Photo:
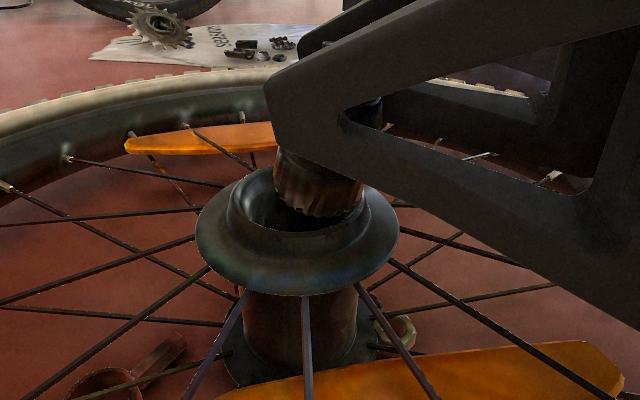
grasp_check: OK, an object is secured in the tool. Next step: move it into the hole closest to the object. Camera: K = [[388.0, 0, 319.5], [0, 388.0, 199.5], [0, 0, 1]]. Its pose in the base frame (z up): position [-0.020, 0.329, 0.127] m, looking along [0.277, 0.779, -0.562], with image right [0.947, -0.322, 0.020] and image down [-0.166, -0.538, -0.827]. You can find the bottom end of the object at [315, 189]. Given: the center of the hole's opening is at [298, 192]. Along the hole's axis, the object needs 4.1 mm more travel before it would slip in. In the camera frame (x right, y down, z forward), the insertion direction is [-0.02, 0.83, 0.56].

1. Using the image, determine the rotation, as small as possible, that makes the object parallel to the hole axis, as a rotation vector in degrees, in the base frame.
[-12, -7, 0]

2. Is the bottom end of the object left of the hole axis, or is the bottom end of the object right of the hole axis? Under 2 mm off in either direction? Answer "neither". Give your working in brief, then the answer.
Leading end at [315, 189], hole at [298, 192]
Gap along the axis ≈ 4.1 mm
Pushed straight in, it lands at [315, 201]
Its miss has a component of 17.5 px right
Scale that way ≈ 3.59 px/mm
Offset = 17.5 / 3.59 = 4.9 mm
Answer: Right

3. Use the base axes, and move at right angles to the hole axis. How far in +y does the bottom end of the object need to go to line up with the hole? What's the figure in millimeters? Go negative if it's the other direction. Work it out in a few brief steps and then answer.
Move right ≈ -4.9 mm, along [0.96, -0.30, 0.00]
Move away from the camera ≈ 4.7 mm, along [0.30, 0.96, 0.00]
y: -4.9 × -0.3 + 4.7 × 0.96 = 6.0 mm
Answer: 6.0

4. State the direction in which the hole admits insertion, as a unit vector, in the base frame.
[0.00, 0.00, -1.00]

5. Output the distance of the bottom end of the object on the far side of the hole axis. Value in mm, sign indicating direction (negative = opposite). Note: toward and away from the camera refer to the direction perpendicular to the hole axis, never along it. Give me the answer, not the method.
-4.7

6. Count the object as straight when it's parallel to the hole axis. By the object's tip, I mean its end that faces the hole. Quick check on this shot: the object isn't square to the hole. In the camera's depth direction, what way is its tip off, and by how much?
Away from the camera, 10°

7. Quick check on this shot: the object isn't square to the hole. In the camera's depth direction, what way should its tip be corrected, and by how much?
Toward the camera, 10°

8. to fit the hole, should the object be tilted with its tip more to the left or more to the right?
right
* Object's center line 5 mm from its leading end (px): [319, 175]
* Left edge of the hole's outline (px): [237, 192]
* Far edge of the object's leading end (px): [316, 163]
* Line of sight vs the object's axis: 49°
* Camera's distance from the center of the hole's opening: 11.0 cm
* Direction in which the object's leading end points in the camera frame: [-0.20, 0.71, 0.68]
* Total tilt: 14°
